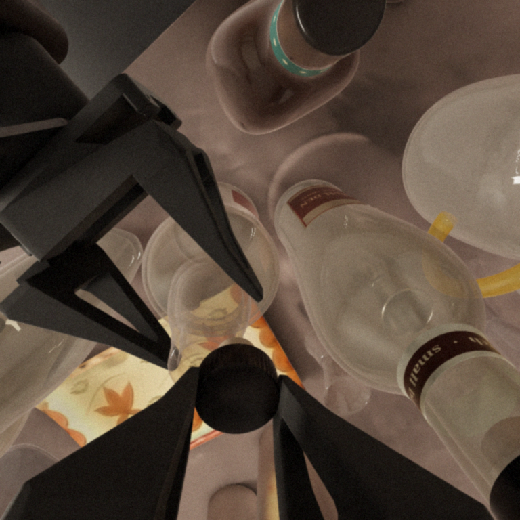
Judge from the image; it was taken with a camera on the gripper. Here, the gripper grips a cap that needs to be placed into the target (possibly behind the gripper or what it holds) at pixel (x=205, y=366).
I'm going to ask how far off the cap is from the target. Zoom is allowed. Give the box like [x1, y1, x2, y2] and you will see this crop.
[130, 260, 320, 450]
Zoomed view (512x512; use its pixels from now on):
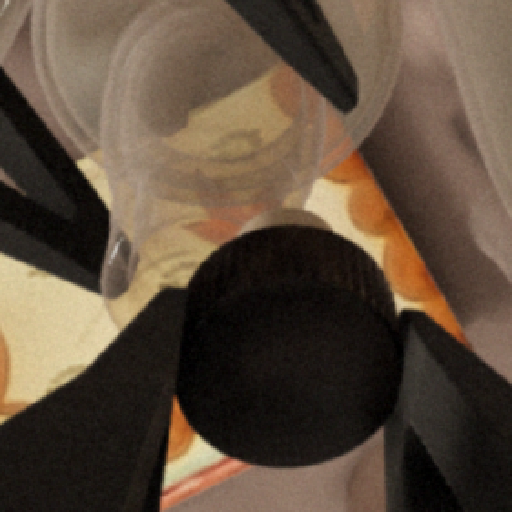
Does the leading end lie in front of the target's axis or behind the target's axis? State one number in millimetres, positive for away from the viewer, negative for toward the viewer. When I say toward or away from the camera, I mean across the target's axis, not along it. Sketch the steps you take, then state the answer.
Leading end at [286, 250], target at [203, 287]
Gap along the axis ≈ 3.2 mm
Pushed straight in, it lands at [285, 237]
Its miss has a component of 48.4 px toward the viewer
Scale that way ≈ 5.76 px/mm
Offset = 48.4 / 5.76 = 8.4 mm
Answer: -8.4
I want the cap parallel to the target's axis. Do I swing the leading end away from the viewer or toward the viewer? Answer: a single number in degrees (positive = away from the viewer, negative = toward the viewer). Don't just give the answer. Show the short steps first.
If it were straight, the cap would be seen about 34° from end-on
It's seen about 34° from end-on
Its rear end leans 34 - 34 = 0°
Answer: 0
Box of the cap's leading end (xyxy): [232, 203, 339, 294]
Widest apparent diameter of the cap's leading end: 107 px
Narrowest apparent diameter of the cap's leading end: 91 px
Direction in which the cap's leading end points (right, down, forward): [-0.08, -0.34, 0.94]
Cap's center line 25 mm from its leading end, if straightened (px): [292, 368]
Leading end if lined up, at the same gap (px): [202, 300]
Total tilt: 1°
